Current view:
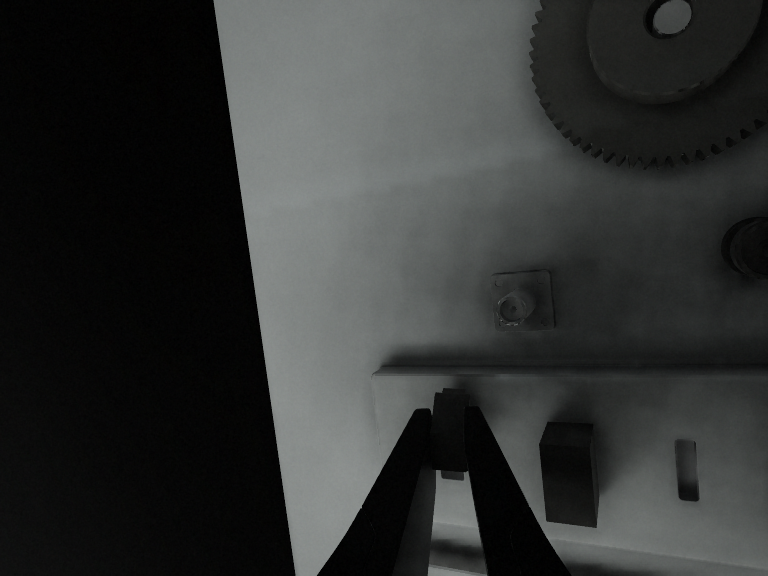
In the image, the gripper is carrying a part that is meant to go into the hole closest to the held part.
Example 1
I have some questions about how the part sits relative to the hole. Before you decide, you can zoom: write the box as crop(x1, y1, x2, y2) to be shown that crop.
crop(330, 300, 570, 540)
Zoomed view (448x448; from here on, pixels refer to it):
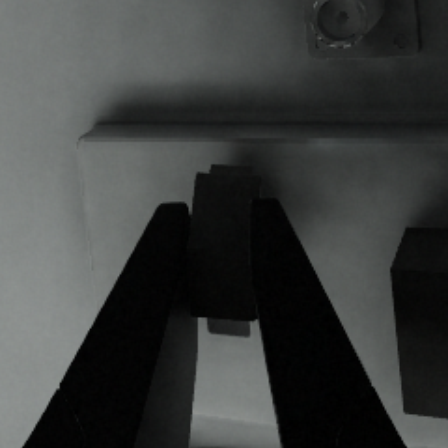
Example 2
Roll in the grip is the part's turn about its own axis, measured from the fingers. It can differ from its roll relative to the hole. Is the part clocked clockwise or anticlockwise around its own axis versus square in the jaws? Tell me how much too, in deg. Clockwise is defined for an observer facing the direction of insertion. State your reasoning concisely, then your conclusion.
Across its leading end, its midline runs from [210, 219] to [252, 222]
Square in the fingers, that would run from [211, 221] to [252, 220]
So it's rolled about 6° clockwise
So: Clockwise, 6°
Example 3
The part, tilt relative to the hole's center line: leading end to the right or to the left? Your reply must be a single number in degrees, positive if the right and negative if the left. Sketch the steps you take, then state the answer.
Leading end at [231, 220]
20 mm back along its center line: [223, 268]
If it were straight, that would be at [189, 270]
The difference has a component of 33.1 px to the right
At about 6.76 px/mm, that's 33.1 / 6.76 = 4.9 mm
Its back end leans asin(4.9 / 20) = 14° that way, so its leading end points to the left
So: -14
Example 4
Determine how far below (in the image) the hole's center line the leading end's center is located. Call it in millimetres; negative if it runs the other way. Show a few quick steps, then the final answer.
Leading end at [231, 220], hole at [223, 280]
Gap along the axis ≈ 3.0 mm
Pushed straight in, it lands at [237, 214]
Its miss has a component of 68.0 px toward the top of the picture
Scale that way ≈ 5.66 px/mm
Offset = 68.0 / 5.66 = 12.0 mm
So: -12.0
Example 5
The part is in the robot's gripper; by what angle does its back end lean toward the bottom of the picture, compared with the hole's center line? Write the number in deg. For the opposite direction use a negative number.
-3
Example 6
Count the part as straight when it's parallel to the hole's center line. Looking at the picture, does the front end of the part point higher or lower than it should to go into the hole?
lower
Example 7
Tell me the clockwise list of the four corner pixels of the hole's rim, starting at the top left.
[195, 223], [238, 225], [250, 337], [208, 333]
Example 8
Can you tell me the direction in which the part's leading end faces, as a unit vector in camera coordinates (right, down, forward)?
[0.19, -0.09, 0.98]
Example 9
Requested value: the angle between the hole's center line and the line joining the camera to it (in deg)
31°
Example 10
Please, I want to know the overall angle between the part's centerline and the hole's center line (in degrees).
14°
